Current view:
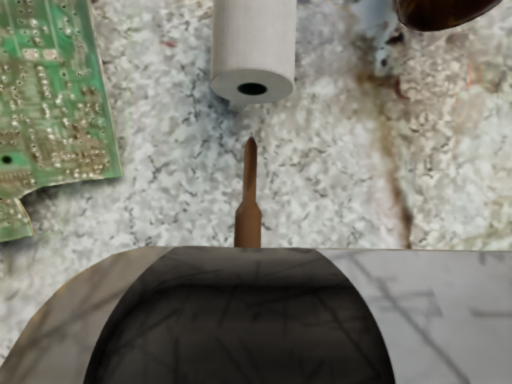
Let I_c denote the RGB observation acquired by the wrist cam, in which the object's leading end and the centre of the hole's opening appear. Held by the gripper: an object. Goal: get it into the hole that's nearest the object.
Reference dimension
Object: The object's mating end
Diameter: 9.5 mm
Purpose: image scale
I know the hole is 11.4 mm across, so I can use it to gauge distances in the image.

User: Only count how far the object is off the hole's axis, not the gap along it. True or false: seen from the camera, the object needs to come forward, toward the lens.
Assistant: False

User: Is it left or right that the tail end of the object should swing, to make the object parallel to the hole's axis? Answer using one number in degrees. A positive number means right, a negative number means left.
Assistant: 1

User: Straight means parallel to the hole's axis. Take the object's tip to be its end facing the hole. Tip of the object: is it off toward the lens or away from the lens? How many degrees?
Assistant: Away from the lens, 12°

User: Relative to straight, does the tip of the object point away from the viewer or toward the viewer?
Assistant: away

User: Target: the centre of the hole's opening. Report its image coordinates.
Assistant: (252, 89)

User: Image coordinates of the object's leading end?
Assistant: (251, 130)

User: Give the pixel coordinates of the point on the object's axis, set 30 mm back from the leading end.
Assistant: (248, 206)

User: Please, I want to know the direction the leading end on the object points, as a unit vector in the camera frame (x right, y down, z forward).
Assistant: [0.03, -0.98, 0.21]

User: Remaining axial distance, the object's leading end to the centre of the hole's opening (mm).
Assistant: 18.5 mm

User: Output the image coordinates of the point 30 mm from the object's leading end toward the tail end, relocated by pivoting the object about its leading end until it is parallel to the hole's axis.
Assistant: (249, 207)

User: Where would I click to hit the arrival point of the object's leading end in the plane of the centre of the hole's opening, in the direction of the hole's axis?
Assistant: (253, 82)
